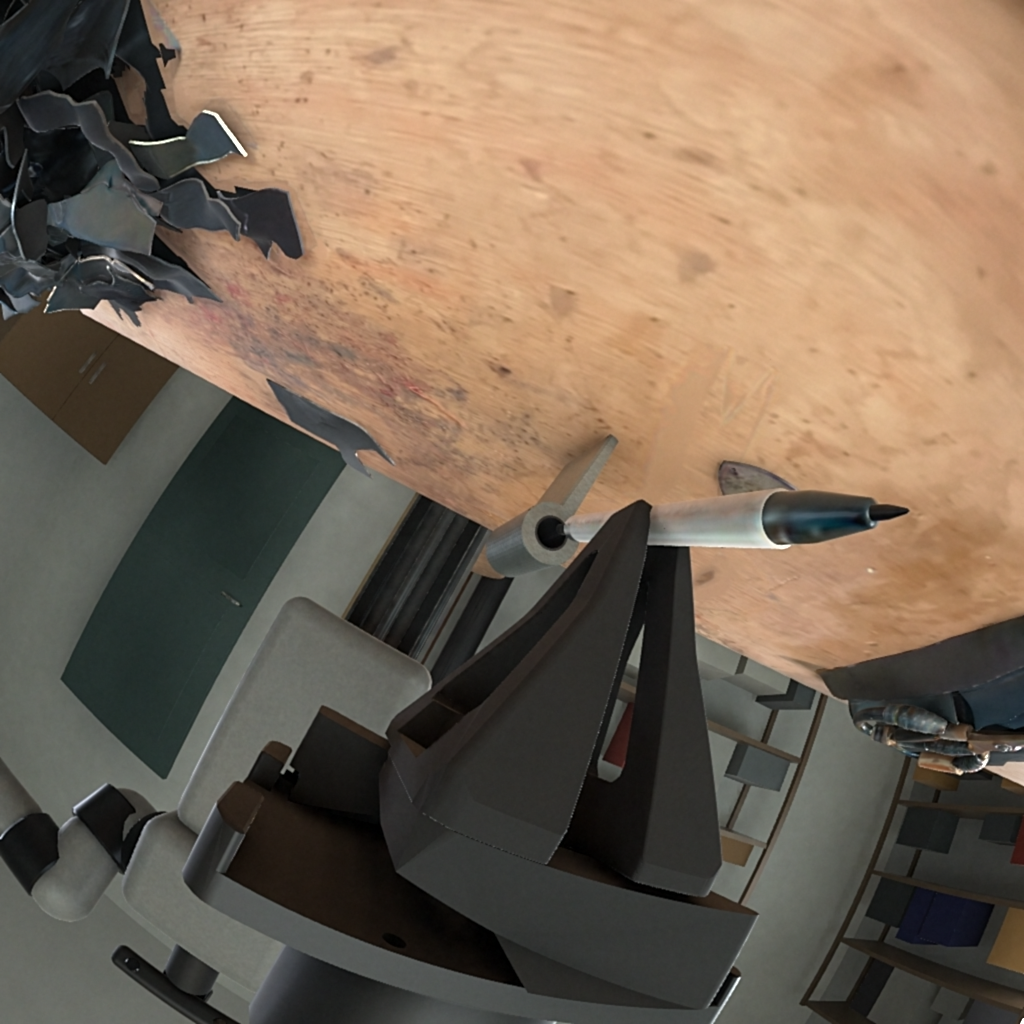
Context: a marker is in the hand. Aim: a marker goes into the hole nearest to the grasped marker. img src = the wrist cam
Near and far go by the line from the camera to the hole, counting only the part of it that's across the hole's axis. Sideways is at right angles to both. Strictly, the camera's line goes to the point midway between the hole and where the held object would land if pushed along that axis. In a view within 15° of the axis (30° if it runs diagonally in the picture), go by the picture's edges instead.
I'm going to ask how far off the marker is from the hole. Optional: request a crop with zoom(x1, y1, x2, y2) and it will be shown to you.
zoom(510, 470, 620, 580)
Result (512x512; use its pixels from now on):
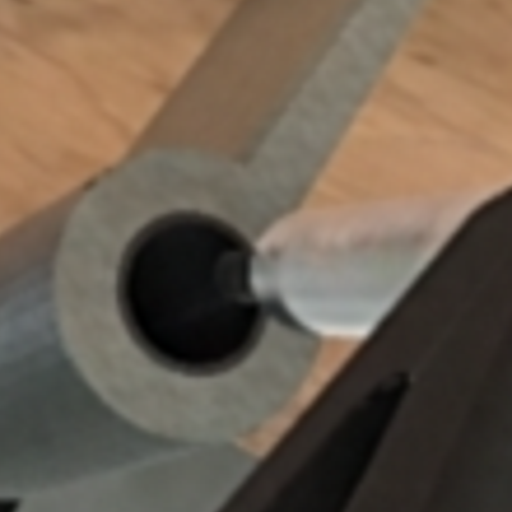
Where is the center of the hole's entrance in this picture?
(194, 293)
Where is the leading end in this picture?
(235, 275)
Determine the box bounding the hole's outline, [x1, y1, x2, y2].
[125, 220, 260, 366]
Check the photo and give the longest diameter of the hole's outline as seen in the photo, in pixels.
148
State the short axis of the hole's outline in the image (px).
131
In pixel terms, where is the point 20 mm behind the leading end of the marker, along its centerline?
(309, 272)
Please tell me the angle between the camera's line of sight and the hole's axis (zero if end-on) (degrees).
26
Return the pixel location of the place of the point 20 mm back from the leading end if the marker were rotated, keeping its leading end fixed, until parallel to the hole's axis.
(348, 226)
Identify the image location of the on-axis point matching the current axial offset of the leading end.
(205, 288)
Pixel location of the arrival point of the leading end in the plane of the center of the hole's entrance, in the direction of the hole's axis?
(223, 280)
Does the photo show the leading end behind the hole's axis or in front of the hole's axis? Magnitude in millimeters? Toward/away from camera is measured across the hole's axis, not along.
3.0 mm behind
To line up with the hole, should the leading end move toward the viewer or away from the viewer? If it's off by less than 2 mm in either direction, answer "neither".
Toward
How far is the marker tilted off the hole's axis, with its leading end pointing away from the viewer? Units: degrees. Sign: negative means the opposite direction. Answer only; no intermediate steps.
12
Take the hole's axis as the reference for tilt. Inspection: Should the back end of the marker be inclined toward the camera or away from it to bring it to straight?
The back end should be inclined 12° away from the camera.
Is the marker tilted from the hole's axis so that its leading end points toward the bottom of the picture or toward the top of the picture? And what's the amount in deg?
6 degrees up
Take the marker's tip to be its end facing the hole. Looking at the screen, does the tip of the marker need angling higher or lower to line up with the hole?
Lower
